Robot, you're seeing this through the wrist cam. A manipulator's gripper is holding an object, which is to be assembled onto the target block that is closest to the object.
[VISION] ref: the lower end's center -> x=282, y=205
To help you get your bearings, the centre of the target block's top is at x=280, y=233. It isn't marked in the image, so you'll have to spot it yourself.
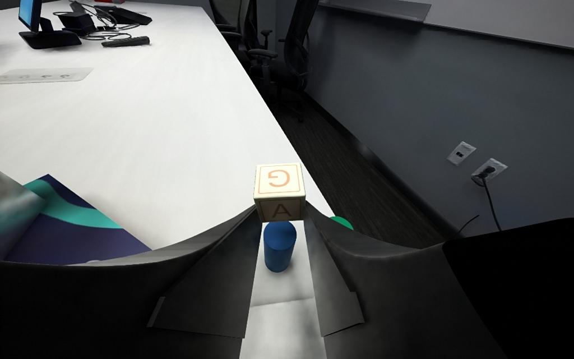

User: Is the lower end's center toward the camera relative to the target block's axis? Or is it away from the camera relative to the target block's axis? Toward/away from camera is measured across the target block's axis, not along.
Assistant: Away
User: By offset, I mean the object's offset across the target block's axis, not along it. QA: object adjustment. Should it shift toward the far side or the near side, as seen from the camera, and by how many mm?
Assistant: Near side, 6.0 mm
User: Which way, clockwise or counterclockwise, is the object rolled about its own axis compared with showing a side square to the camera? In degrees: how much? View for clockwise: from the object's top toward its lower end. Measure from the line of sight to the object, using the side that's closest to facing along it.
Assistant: Clockwise, 1°
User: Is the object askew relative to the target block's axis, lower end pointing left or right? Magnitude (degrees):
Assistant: Right, 6°
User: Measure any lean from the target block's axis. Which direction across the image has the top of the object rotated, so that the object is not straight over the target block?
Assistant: Left
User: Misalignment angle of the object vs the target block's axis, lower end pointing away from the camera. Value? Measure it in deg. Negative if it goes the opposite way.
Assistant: 1
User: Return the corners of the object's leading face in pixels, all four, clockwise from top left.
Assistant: x=262, y=191, x=300, y=189, x=304, y=220, x=260, y=223
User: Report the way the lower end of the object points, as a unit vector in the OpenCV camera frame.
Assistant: [0.02, 0.67, 0.74]
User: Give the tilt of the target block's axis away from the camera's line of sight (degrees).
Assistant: 26°
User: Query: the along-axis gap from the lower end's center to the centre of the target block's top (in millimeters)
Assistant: 32.9 mm
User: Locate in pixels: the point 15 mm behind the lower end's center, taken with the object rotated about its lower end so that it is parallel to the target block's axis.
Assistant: x=283, y=192
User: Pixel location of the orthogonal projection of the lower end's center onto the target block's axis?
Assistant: x=282, y=212
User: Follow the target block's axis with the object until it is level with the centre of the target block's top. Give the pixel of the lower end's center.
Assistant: x=279, y=226
